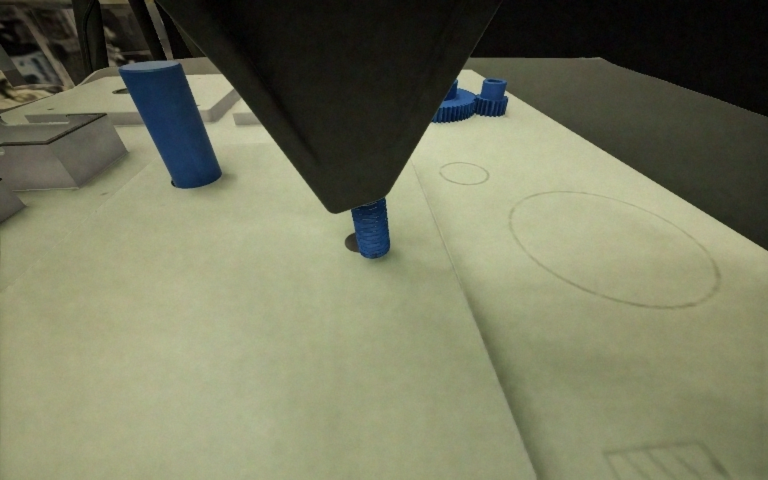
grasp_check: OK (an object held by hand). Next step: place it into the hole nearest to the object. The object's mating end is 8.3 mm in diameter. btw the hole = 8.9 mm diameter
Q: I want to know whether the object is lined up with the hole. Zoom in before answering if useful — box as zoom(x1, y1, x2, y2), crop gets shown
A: zoom(300, 190, 430, 320)
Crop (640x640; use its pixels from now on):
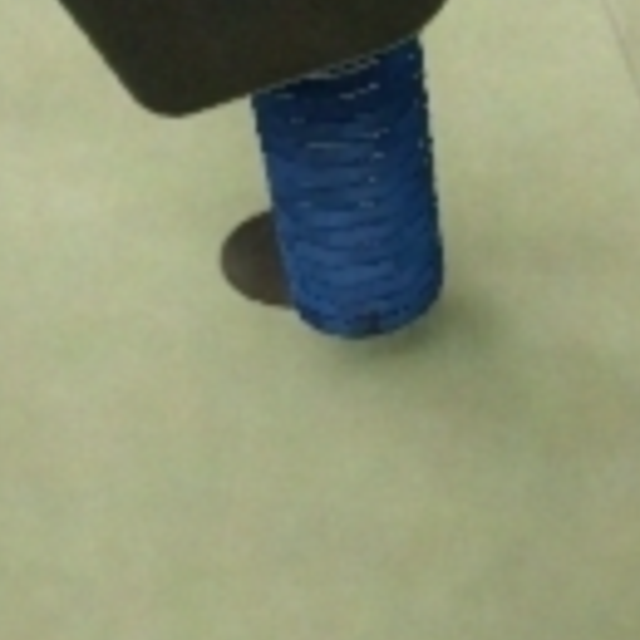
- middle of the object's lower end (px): (367, 283)
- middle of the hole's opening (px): (302, 252)
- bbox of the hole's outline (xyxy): [221, 203, 383, 306]
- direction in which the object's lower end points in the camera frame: [0.09, 0.71, 0.70]
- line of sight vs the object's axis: 45°
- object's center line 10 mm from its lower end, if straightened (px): (363, 127)
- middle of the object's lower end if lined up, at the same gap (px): (300, 231)
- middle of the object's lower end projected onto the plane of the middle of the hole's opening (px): (367, 304)
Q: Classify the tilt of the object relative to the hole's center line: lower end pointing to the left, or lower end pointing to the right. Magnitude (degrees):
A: right, 5°
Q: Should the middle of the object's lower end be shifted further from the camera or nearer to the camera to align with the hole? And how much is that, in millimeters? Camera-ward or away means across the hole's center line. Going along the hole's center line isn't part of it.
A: further, 4.6 mm
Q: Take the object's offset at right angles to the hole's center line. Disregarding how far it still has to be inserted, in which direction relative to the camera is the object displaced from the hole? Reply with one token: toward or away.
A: toward
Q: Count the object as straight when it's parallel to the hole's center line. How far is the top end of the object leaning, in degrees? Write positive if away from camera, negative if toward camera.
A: -5°
